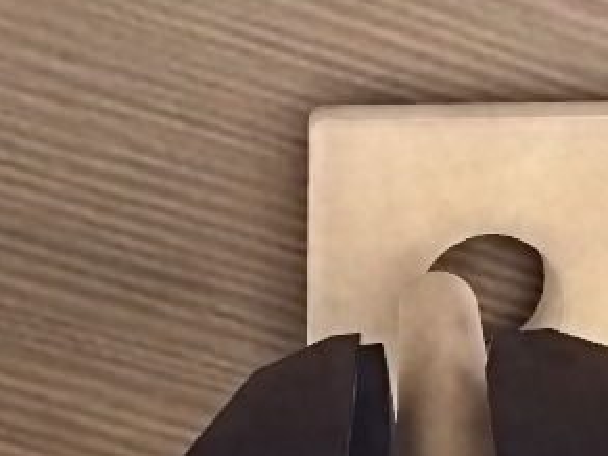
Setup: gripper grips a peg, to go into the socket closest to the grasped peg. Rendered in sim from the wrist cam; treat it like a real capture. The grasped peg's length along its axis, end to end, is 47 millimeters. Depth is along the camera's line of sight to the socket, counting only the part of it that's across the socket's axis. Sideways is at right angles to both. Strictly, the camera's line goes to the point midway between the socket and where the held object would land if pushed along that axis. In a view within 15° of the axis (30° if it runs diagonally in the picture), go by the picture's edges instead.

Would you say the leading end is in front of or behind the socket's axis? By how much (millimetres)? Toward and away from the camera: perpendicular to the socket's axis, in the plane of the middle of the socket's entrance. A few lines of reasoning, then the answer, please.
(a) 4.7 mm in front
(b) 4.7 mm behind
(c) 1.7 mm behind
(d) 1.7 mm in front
Leading end at [438, 306], socket at [491, 308]
Gap along the axis ≈ 4.1 mm
Pushed straight in, it lands at [432, 292]
Its miss has a component of 38.9 px toward the viewer
Scale that way ≈ 8.21 px/mm
Offset = 38.9 / 8.21 = 4.7 mm
Answer: a

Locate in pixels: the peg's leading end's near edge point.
[421, 271]

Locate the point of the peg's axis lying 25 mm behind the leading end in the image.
[446, 424]

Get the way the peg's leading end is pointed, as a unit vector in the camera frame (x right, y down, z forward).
[0.09, -0.14, 0.99]

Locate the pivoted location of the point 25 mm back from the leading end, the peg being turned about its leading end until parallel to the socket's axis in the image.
[478, 409]
